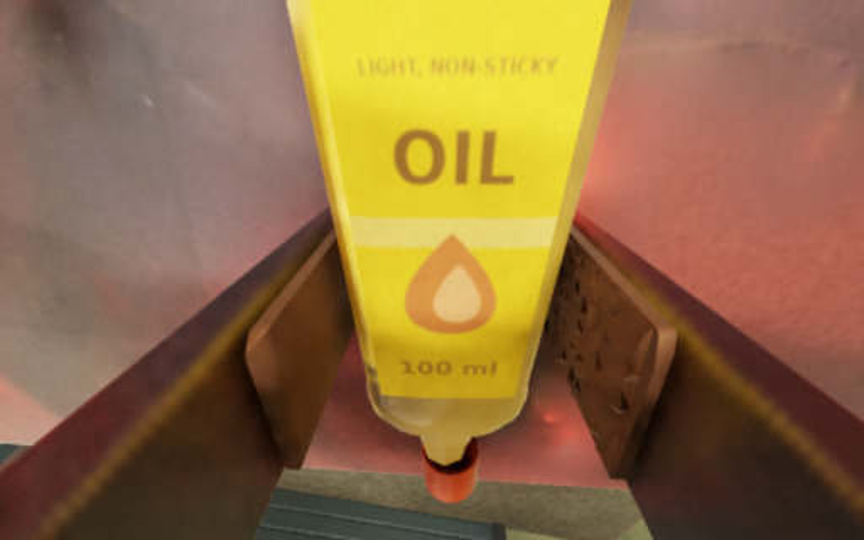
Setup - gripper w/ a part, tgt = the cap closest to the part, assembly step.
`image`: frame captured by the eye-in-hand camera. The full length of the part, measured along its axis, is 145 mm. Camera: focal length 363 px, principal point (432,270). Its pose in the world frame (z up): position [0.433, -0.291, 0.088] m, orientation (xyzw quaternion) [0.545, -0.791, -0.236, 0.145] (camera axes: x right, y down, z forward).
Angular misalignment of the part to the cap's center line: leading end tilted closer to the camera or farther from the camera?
farther
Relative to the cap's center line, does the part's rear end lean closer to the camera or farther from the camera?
closer
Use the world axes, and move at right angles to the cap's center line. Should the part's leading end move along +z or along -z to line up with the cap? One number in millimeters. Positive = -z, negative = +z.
0
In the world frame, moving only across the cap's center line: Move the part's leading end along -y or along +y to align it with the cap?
-y
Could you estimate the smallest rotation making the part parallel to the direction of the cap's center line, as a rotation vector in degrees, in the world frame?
[2, 7, 1]
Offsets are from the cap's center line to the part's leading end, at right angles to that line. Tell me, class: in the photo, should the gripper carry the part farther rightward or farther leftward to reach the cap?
It should carry it farther rightward.
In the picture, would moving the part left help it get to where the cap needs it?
No
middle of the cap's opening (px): (450,446)
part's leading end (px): (444,442)
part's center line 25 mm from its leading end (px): (445,404)
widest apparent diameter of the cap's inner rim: 49 px
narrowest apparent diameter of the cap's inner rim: 45 px
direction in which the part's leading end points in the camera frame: [0.01, 0.77, 0.63]
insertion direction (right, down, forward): [0.02, 0.85, 0.53]
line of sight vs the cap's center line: 31.8°
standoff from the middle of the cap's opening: 3 mm
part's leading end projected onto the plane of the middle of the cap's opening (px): (444,446)
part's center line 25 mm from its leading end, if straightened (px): (444,395)
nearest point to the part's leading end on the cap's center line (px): (450,442)
